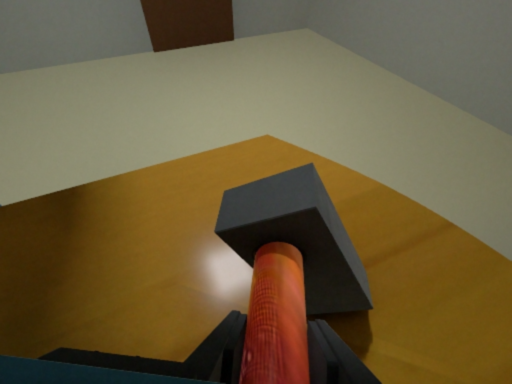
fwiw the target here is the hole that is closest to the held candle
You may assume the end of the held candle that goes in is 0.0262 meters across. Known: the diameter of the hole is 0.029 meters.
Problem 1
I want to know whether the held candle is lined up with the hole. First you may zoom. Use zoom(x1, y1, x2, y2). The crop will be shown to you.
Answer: zoom(170, 174, 380, 384)
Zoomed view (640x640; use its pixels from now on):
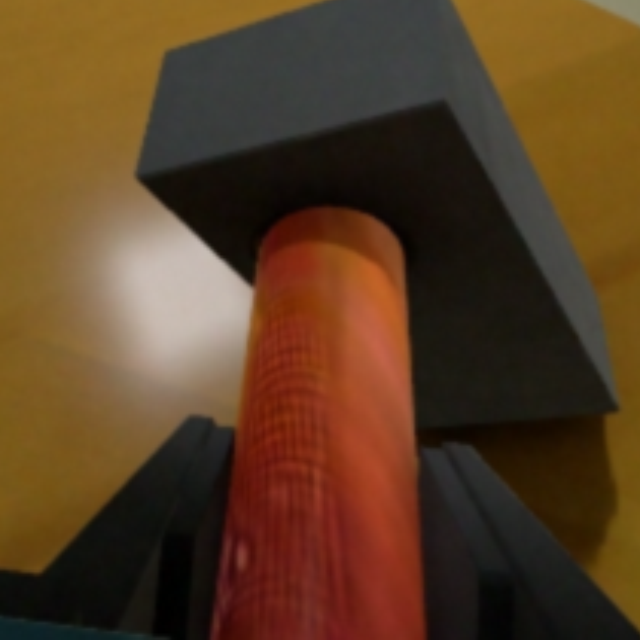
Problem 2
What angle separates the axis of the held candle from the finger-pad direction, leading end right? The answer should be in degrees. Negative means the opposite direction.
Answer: -0.9
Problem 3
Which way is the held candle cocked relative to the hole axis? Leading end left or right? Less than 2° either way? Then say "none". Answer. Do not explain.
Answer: none
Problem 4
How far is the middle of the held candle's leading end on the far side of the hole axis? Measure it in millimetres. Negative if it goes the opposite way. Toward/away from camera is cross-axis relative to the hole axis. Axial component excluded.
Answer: -4.3
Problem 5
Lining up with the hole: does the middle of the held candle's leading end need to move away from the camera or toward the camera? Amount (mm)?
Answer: 4.3 mm away
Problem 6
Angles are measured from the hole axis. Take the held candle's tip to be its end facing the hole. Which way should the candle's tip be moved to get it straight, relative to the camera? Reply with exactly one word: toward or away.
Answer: toward
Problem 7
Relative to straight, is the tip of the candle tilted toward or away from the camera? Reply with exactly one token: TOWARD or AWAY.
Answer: AWAY
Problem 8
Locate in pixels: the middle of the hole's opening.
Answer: (332, 252)
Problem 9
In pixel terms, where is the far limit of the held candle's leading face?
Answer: (329, 304)
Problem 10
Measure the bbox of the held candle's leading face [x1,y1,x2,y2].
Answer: [259, 204, 404, 304]
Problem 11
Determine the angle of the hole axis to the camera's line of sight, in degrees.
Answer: 60.6
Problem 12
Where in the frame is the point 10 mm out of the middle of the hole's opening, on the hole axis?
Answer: (330, 302)
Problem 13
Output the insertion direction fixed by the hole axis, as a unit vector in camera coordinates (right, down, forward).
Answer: [0.09, -0.73, 0.68]
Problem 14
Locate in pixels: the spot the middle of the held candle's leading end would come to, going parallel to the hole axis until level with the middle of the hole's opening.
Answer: (331, 240)
